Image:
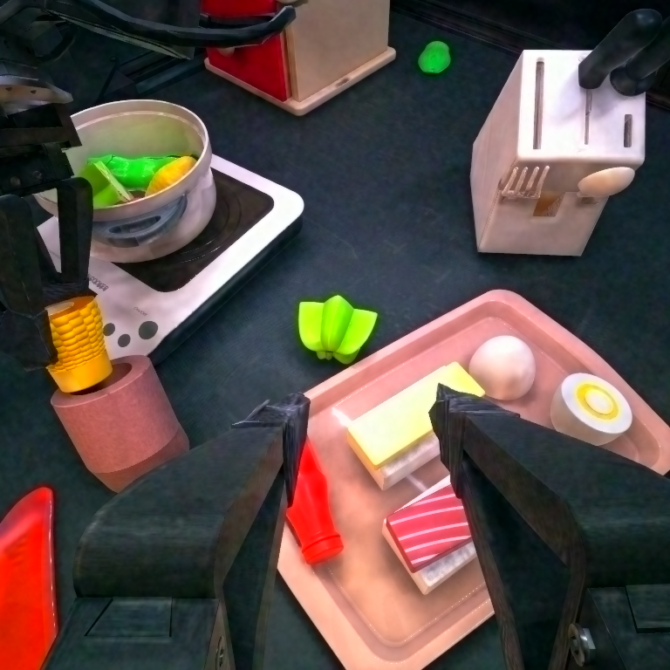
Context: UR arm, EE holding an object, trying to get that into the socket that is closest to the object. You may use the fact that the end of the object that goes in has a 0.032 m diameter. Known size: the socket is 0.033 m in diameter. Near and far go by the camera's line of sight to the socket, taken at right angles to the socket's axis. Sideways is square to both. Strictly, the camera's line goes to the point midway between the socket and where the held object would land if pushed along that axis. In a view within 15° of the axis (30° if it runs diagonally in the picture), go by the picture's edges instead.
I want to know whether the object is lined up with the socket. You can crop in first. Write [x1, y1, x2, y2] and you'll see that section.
[0, 300, 150, 450]
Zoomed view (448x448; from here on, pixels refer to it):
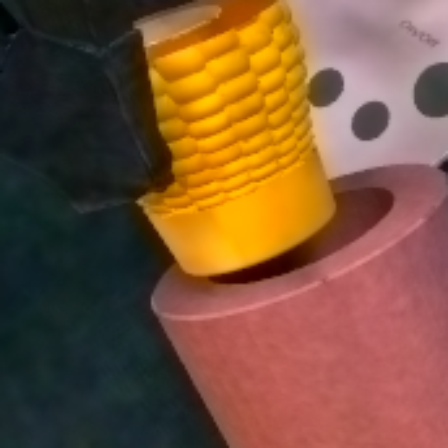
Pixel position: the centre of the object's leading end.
(261, 237)
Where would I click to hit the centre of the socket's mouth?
(303, 233)
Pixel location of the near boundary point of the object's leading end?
(271, 260)
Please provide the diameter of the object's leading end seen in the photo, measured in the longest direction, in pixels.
167 px
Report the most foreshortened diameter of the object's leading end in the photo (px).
47 px
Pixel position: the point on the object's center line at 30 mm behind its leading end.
(186, 81)
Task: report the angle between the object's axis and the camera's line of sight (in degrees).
72°
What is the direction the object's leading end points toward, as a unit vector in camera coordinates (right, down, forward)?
[0.24, 0.90, 0.38]
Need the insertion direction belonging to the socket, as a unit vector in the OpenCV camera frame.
[0.26, 0.89, 0.38]
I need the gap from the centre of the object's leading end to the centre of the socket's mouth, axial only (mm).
3 mm
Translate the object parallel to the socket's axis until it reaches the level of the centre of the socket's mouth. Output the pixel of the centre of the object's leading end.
(269, 253)
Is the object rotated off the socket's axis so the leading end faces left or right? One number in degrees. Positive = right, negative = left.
-1
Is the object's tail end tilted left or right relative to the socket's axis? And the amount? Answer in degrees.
right, 1°
